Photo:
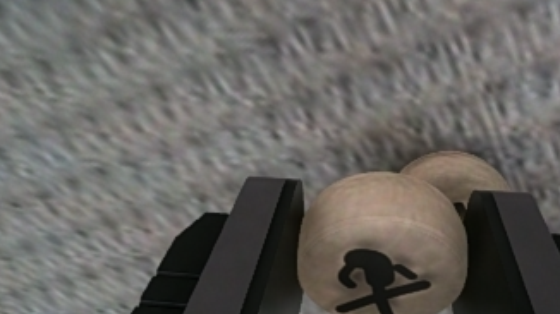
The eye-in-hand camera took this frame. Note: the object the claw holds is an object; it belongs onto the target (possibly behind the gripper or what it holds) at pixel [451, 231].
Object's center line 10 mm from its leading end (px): (380, 278)
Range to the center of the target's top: 8.5 cm
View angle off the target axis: 38°
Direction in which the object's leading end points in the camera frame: [0.06, -0.65, 0.75]
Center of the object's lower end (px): (381, 226)
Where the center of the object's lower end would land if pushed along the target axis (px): (382, 189)

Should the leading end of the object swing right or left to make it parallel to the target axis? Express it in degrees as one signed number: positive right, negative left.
-1

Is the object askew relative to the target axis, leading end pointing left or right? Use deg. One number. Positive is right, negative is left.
1

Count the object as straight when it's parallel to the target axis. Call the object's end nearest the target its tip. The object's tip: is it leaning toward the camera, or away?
toward
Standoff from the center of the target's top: 11.1 mm
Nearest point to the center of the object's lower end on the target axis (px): (459, 272)
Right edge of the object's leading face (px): (459, 220)

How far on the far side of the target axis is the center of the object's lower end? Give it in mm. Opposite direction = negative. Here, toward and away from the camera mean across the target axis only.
-10.7

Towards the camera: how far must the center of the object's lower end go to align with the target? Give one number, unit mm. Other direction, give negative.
-10.7
